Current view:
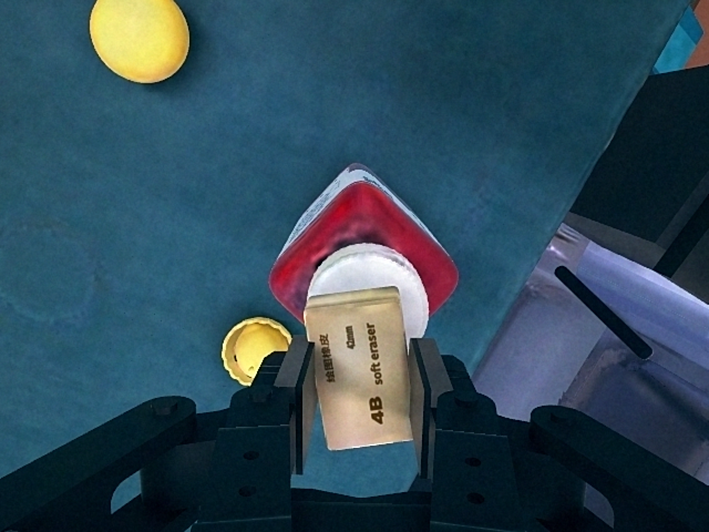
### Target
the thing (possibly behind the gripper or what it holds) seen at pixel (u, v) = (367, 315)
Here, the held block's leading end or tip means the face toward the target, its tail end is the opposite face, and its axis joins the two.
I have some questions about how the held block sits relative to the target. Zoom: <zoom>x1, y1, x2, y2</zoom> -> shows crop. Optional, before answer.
<zoom>230, 180, 530, 480</zoom>
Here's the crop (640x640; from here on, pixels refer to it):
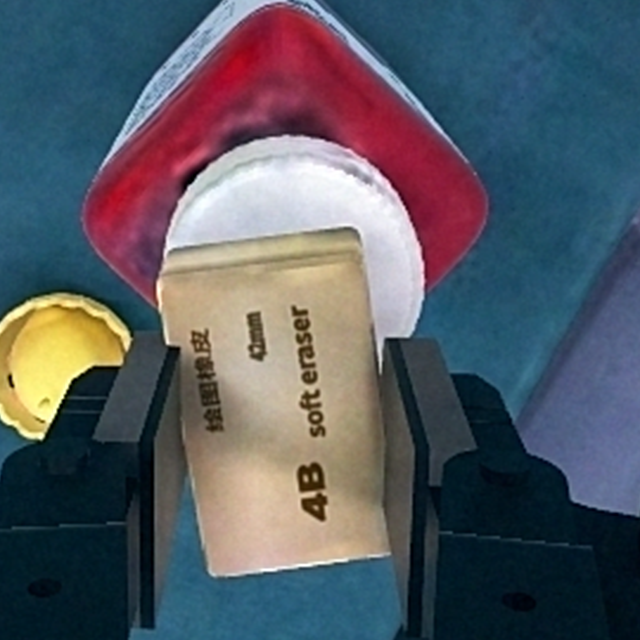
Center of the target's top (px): [293, 288]
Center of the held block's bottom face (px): [283, 383]
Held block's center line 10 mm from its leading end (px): [283, 414]
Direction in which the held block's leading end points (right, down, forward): [0.02, -0.24, 0.97]
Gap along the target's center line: 12.8 mm
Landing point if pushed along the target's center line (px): [281, 349]
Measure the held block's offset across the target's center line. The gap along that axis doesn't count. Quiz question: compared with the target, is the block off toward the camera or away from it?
Away from it
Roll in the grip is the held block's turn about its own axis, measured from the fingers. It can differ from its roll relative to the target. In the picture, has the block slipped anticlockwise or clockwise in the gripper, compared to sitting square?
anticlockwise
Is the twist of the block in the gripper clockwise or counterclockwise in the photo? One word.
counterclockwise
